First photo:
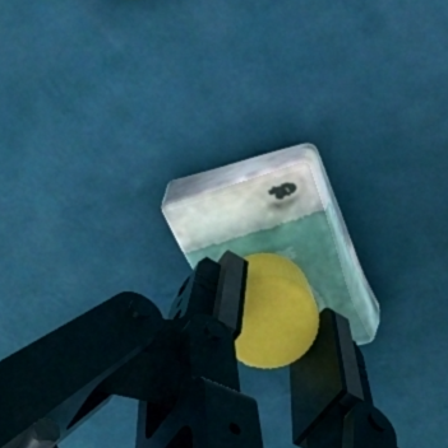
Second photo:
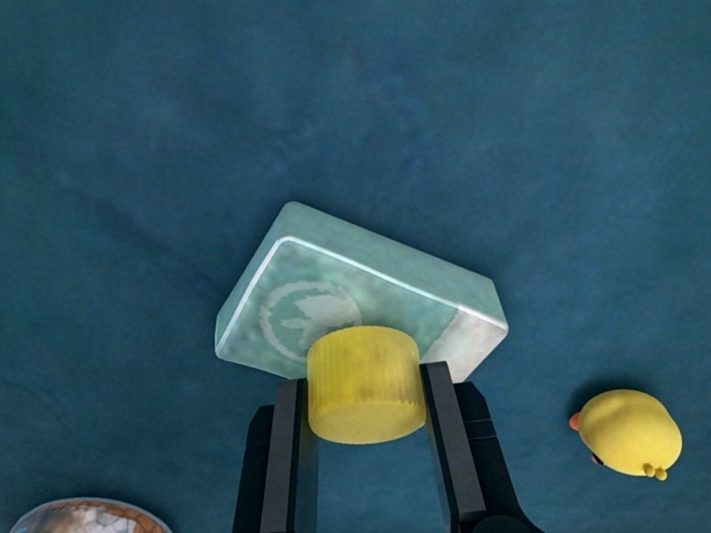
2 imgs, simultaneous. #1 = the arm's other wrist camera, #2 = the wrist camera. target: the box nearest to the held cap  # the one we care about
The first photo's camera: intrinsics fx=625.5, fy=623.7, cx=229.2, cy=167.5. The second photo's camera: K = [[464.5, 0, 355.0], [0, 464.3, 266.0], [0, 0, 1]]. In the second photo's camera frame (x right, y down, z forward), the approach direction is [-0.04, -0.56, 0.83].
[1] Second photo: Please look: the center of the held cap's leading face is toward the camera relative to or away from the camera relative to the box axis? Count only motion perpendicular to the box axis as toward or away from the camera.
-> Toward
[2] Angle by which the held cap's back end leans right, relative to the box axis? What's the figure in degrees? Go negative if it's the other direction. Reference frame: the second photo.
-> 0.5
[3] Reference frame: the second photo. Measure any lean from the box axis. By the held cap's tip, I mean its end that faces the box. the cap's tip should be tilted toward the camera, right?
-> no
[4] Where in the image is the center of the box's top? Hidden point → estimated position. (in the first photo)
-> (272, 277)
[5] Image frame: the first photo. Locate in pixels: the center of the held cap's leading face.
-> (263, 296)
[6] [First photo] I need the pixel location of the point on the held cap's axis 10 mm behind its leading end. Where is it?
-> (266, 310)
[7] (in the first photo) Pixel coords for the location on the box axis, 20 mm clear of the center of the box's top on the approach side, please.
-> (267, 317)
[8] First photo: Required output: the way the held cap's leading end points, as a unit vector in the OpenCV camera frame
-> [-0.04, -0.21, 0.98]
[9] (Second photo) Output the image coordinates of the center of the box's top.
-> (361, 348)
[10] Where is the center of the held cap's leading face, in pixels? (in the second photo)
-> (362, 354)
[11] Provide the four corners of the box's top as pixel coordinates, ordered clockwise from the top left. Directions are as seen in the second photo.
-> (280, 232), (513, 332), (420, 431), (212, 364)
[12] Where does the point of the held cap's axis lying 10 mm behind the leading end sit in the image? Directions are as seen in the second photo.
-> (365, 388)
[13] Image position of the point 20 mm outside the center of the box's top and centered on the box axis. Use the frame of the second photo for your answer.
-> (365, 404)
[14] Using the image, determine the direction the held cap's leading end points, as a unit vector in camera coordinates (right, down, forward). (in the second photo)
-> [-0.06, -0.78, 0.62]
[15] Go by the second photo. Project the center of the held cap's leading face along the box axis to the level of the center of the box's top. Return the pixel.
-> (361, 338)
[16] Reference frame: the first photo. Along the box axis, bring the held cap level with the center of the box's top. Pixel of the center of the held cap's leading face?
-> (264, 284)
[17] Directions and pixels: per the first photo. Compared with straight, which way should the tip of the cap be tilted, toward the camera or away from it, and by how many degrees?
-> Toward the camera, 15.3°
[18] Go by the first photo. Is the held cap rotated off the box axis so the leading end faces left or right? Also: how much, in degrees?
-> 8.6° left
